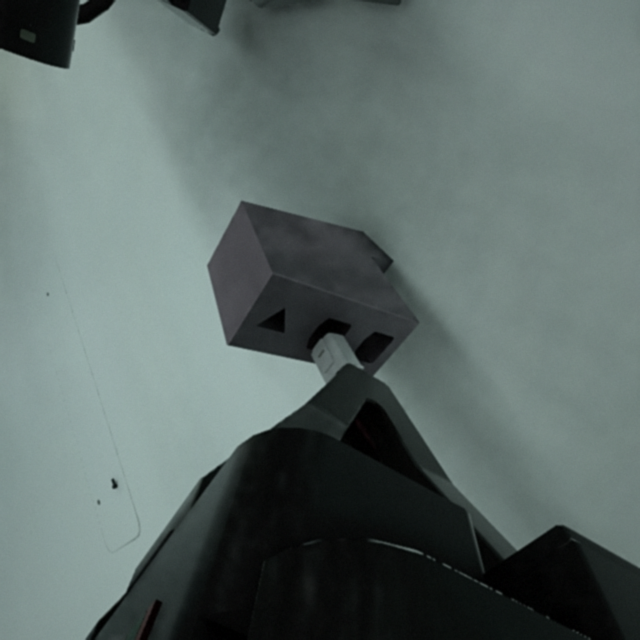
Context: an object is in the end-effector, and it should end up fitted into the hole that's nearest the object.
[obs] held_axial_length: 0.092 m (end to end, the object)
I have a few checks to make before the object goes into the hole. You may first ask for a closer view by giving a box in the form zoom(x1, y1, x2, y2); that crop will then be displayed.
zoom(260, 290, 370, 400)
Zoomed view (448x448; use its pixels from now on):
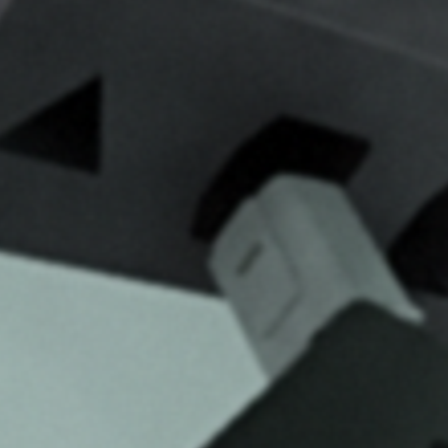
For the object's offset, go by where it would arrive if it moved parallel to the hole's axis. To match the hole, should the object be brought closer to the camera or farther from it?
Closer
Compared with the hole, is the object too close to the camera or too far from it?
Too far
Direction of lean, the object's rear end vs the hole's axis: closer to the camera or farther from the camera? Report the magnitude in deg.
Farther, 3°
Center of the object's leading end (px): [270, 227]
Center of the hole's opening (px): [276, 188]
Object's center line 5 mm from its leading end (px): [296, 273]
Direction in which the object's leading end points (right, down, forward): [-0.38, -0.66, 0.65]
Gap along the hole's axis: 2 mm
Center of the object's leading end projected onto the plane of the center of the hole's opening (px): [261, 208]
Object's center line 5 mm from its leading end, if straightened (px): [292, 273]
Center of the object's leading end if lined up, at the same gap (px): [286, 207]
